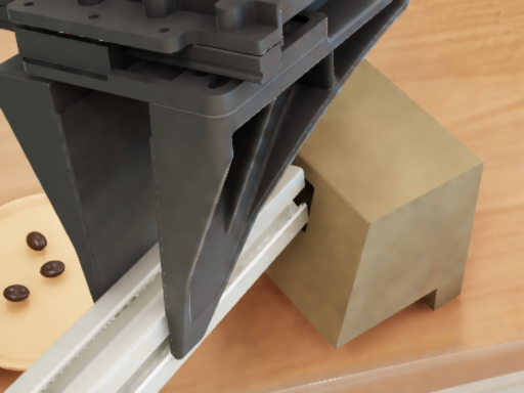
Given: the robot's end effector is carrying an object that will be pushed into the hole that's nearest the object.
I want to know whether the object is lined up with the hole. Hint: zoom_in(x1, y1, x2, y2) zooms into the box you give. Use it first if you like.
zoom_in(180, 90, 360, 270)
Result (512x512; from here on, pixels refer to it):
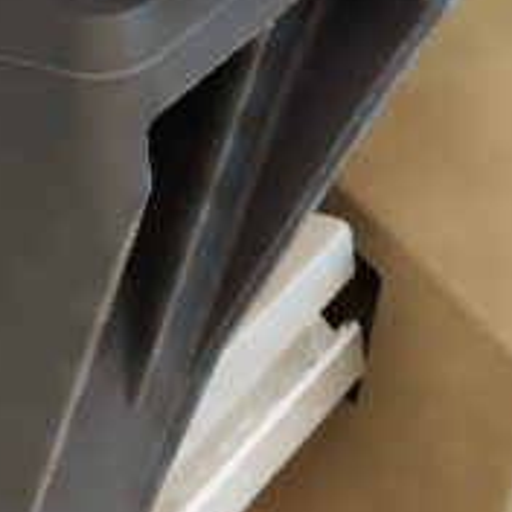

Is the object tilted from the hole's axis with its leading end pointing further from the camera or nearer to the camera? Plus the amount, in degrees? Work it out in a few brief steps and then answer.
If it were straight, the object would be seen about 61° from end-on
It's seen about 47° from end-on
Its tail end leans 61 - 47 = 14° nearer to the camera, so its leading end points further from the camera
Answer: Further, 14°

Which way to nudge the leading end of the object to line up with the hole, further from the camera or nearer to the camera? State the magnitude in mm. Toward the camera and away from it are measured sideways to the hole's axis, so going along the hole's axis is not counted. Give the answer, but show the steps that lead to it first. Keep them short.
Leading end at (275, 279), hole at (308, 282)
Gap along the axis ≈ 6.0 mm
Pushed straight in, it lands at (317, 259)
Its miss has a component of 18.6 px nearer to the camera
Scale that way ≈ 4.4 px/mm
Offset = 18.6 / 4.4 = 4.2 mm
Answer: Further, 4.2 mm

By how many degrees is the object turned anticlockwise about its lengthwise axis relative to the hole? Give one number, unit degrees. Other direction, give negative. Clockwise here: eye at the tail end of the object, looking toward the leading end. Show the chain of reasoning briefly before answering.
Across its leading end, its midline runs from (196, 259) to (358, 300)
Matched to the hole, that would run from (196, 236) to (356, 322)
So it's rolled about 17° anticlockwise
Answer: 17

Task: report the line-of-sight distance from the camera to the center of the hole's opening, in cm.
34.6 cm

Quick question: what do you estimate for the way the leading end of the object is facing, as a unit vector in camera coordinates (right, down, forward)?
[0.52, -0.54, 0.67]
